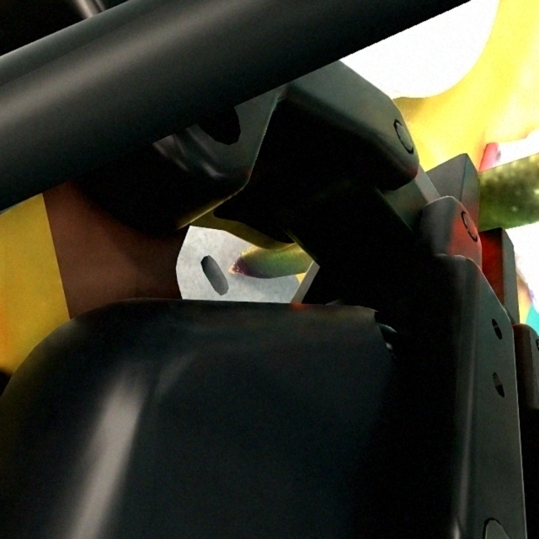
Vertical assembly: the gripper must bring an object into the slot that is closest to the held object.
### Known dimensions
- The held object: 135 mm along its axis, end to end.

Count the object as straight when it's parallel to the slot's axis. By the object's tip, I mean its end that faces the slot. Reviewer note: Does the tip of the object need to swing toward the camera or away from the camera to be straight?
The tip needs to swing 4° toward the camera.
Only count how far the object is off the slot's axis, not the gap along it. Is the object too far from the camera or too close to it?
Too far from the camera, by 3 mm.
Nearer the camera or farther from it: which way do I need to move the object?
Nearer the camera.
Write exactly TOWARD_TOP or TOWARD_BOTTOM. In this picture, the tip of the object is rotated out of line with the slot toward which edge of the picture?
TOWARD_BOTTOM
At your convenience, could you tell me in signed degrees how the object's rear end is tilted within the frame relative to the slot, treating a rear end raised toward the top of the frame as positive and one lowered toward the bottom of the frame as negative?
+8°
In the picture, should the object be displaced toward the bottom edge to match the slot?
Yes
